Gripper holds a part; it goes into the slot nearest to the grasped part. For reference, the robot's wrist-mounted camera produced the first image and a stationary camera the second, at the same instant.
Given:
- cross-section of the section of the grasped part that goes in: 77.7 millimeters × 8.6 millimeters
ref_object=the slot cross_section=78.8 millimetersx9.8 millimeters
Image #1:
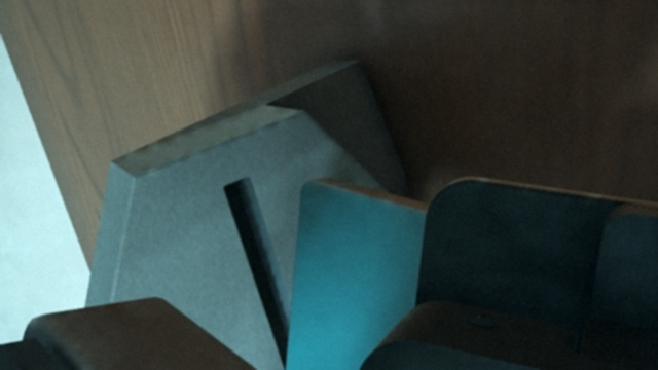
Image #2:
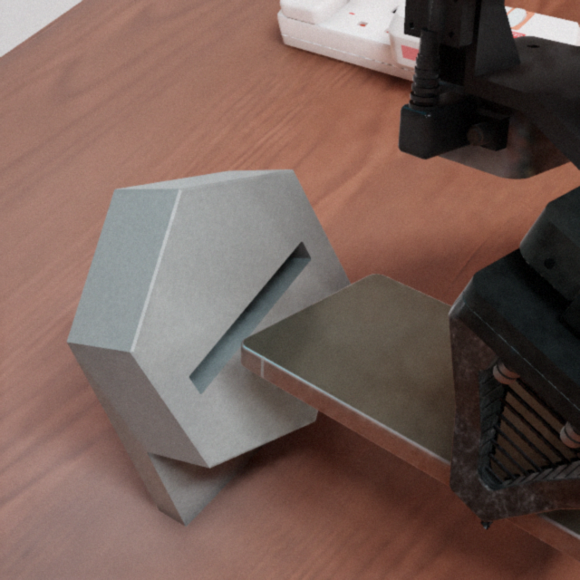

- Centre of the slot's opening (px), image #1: [271, 286]
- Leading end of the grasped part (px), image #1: [300, 297]
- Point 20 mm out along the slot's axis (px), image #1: [294, 303]
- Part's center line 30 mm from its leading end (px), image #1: [371, 329]
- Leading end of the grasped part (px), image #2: [309, 313]
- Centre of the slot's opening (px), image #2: [253, 314]
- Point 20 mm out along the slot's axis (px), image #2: [291, 318]
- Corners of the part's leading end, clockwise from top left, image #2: [237, 340], [373, 271], [372, 290], [237, 361]
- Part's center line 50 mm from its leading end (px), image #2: [415, 368]
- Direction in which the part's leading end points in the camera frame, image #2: [-0.72, -0.36, 0.59]
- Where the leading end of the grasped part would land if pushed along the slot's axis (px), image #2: [259, 308]
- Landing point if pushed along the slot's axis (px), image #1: [269, 275]
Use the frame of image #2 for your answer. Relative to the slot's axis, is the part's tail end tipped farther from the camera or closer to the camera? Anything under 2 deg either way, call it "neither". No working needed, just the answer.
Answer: Farther
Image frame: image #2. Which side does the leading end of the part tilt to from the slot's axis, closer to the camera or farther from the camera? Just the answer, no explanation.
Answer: Closer
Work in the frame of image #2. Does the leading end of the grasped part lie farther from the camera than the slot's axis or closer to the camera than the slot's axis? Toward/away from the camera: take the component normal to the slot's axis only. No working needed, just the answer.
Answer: Farther
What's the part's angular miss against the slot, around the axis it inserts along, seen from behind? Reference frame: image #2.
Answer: 21.2 degrees clockwise
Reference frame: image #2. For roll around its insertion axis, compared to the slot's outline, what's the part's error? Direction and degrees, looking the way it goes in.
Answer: Clockwise 21.2°
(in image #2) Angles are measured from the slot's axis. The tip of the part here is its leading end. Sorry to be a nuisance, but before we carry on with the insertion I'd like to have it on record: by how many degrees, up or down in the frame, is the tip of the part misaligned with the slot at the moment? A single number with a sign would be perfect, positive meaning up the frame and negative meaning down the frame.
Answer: +17.5°
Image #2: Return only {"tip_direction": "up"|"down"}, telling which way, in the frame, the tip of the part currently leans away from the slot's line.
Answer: {"tip_direction": "up"}
